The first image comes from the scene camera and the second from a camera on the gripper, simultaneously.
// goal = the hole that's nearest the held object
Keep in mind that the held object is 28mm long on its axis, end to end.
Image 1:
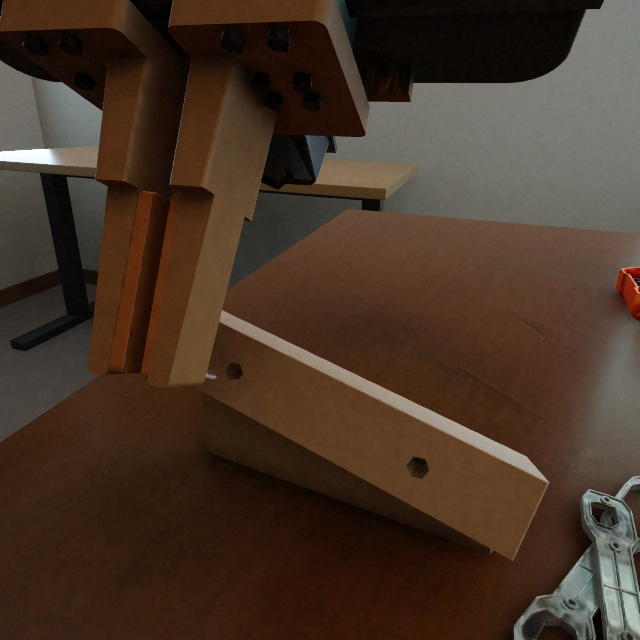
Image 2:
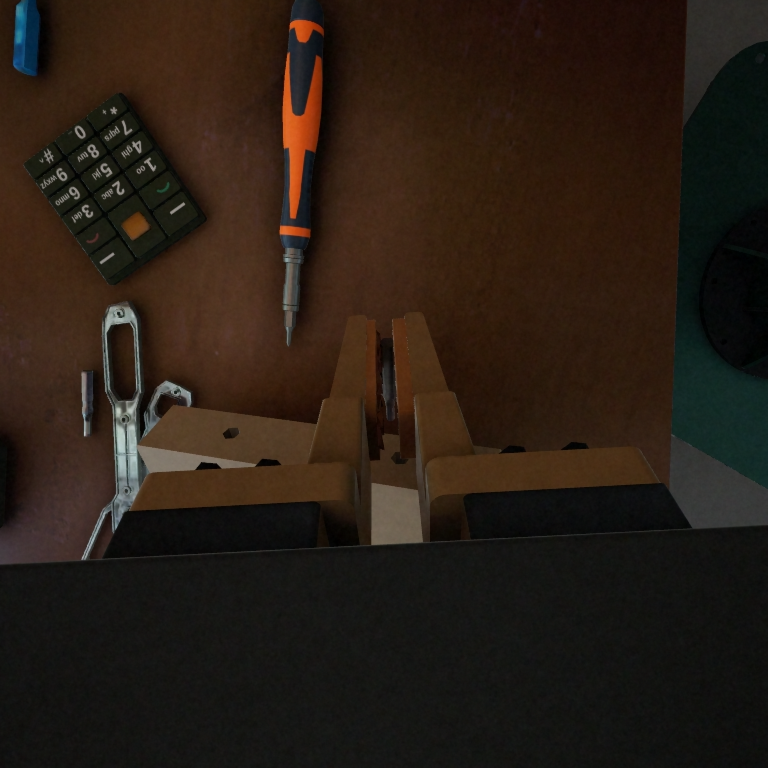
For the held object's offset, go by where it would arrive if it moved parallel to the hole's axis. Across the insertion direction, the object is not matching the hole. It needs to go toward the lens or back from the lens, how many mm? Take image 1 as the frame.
Back from the lens, 1.9 mm.

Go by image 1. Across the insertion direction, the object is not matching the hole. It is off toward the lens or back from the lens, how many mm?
Toward the lens, 1.9 mm.

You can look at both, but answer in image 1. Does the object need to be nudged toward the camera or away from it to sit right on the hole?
Away from it

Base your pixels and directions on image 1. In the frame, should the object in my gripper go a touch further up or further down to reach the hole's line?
up

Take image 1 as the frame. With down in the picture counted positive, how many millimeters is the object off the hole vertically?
0.9 mm

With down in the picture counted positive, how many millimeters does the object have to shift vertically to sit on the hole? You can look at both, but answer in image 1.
-0.9 mm

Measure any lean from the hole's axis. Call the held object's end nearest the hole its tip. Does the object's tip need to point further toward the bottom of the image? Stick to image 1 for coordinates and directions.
No

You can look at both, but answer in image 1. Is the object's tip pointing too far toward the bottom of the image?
Yes

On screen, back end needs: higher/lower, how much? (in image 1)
Lower, 7°
